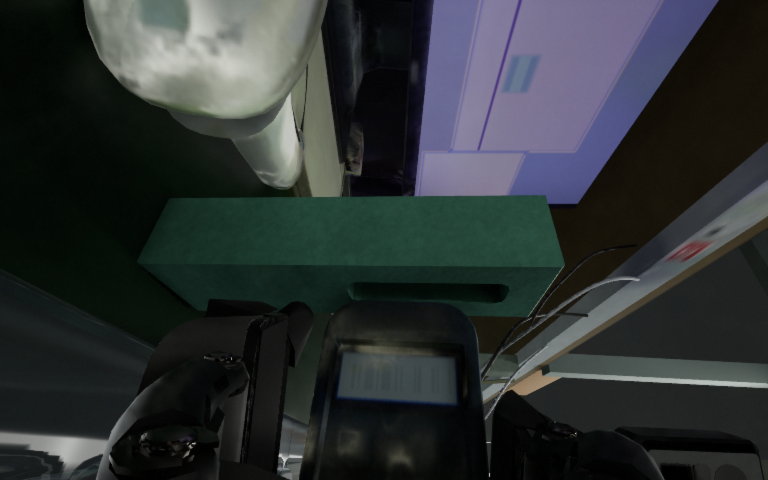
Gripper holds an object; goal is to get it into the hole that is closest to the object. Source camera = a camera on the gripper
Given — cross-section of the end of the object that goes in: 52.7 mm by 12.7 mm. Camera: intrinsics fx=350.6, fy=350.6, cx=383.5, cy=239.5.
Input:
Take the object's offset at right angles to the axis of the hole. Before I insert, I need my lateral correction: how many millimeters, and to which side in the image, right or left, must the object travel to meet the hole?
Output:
9 mm, right

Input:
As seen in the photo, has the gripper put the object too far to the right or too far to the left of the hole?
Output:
It has put it too far to the left.

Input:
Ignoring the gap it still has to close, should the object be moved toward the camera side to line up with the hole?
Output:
Yes

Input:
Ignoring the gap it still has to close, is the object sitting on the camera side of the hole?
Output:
No

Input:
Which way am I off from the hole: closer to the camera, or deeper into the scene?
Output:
Deeper into the scene.
